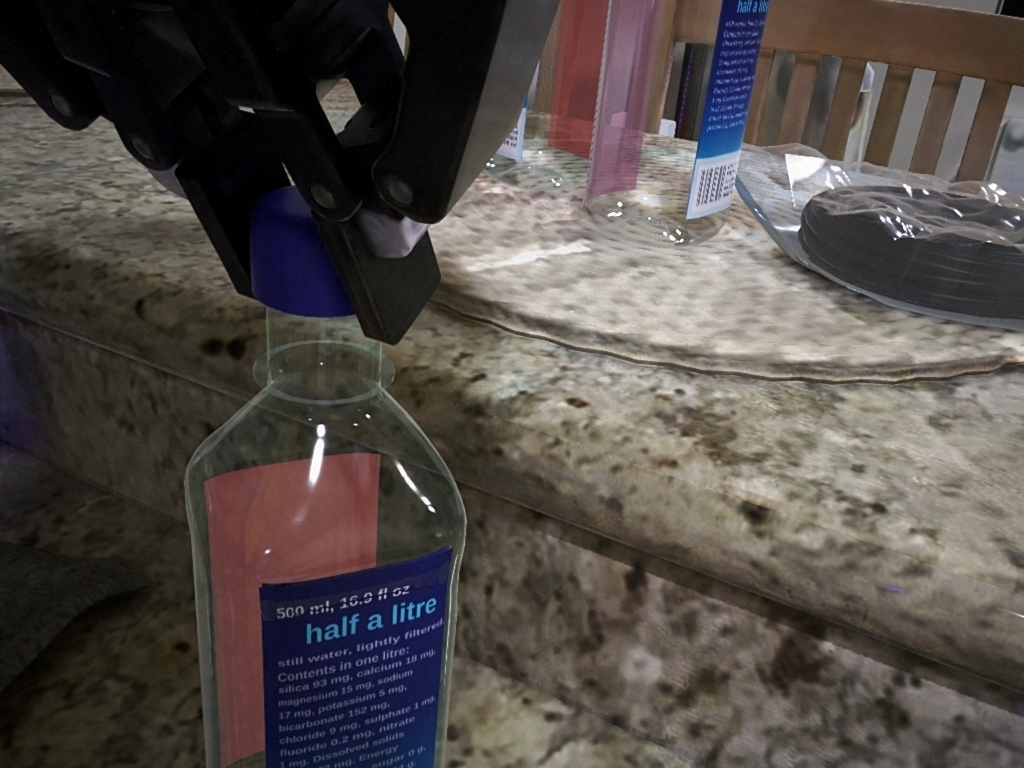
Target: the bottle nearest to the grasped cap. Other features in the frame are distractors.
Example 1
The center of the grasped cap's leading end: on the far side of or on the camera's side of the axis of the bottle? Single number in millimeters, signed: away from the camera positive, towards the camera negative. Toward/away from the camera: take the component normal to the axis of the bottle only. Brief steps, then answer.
Leading end at (325, 288), bottle at (325, 311)
Gap along the axis ≈ 5.4 mm
Pushed straight on, it lands at (325, 311)
Its miss has a component of 0.5 px away from the camera
Scale that way ≈ 1.7 px/mm
Offset = 0.5 / 1.7 = 0.3 mm
Answer: 0.3

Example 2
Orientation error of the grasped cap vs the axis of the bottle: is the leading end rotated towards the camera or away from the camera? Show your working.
If it were straight, the grasped cap would be seen about 69° from end-on
It's seen about 67° from end-on
Its back end leans 69 - 67 = 2° towards the camera, so its leading end points away from the camera
Answer: Away

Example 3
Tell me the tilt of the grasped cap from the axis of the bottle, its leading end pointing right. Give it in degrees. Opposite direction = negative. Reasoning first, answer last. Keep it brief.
Leading end at (325, 288)
10 mm back along its center line: (324, 245)
If it were straight, that would be at (325, 244)
The difference has a component of 1.4 px left
At about 4.75 px/mm, that's 1.4 / 4.75 = 0.3 mm
Its back end leans asin(0.3 / 10) = 2° that way, so its leading end points right
Answer: 2

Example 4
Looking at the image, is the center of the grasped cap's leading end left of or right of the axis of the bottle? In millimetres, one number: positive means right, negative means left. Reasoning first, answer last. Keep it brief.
Leading end at (325, 288), bottle at (325, 311)
Gap along the axis ≈ 5.4 mm
Pushed straight on, it lands at (325, 311)
Its miss has a component of 0.4 px right
Scale that way ≈ 4.59 px/mm
Offset = 0.4 / 4.59 = 0.1 mm
Answer: 0.1

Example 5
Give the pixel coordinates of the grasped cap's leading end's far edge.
(325, 261)

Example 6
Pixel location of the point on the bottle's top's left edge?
(265, 310)

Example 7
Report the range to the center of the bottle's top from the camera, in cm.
21.8 cm

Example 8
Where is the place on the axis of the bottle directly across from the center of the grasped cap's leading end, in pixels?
(325, 288)

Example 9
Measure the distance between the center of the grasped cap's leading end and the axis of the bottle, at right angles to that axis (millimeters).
0.3 mm
